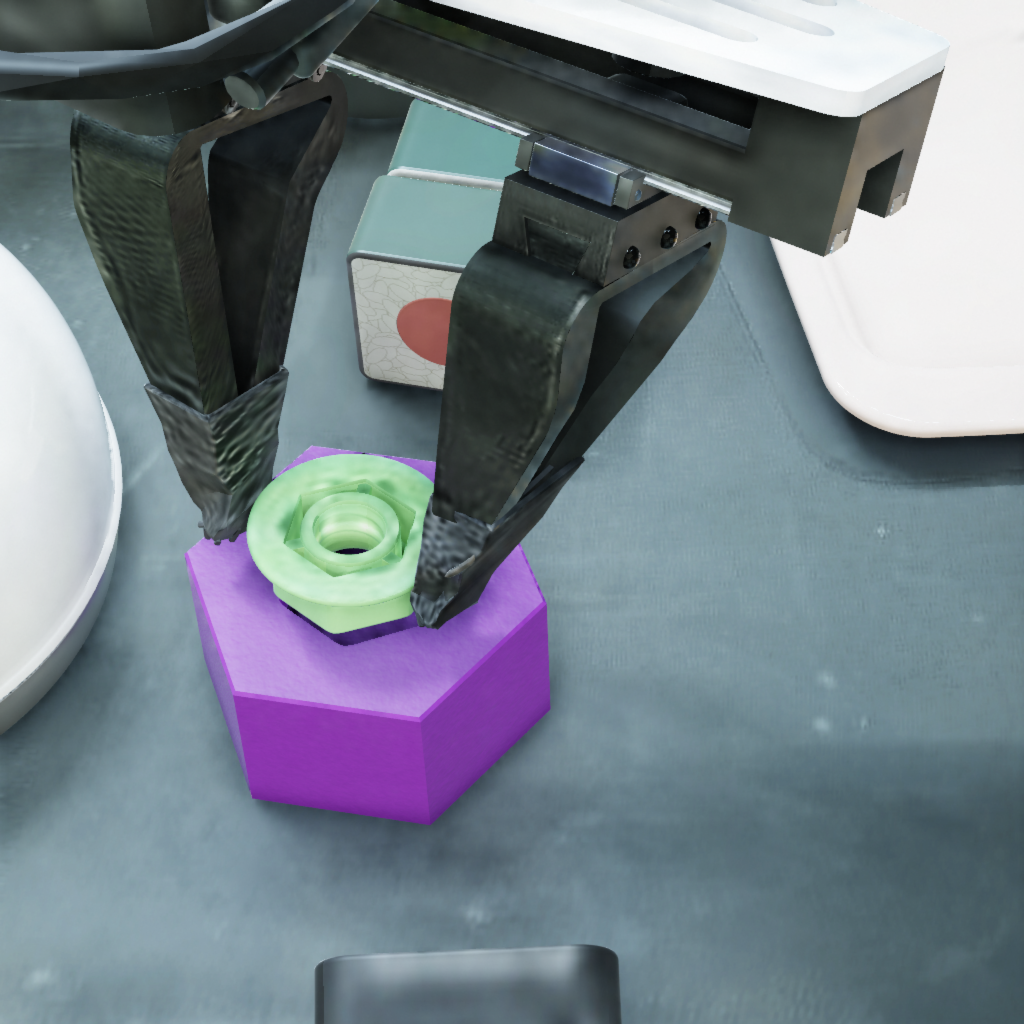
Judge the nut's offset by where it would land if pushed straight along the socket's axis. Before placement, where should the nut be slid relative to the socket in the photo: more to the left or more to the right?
It should be slid more to the right.
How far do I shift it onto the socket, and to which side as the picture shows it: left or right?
2 mm to the right
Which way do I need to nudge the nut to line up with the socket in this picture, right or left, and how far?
Right, 2 mm
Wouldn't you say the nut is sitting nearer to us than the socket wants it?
Yes
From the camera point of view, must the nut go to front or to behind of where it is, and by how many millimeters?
To behind, 2 mm
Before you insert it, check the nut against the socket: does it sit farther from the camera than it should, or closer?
Closer
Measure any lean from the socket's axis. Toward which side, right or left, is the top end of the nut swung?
right
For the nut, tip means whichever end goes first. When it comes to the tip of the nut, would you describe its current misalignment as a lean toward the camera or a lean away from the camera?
Toward
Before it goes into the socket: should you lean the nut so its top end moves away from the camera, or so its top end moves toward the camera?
toward
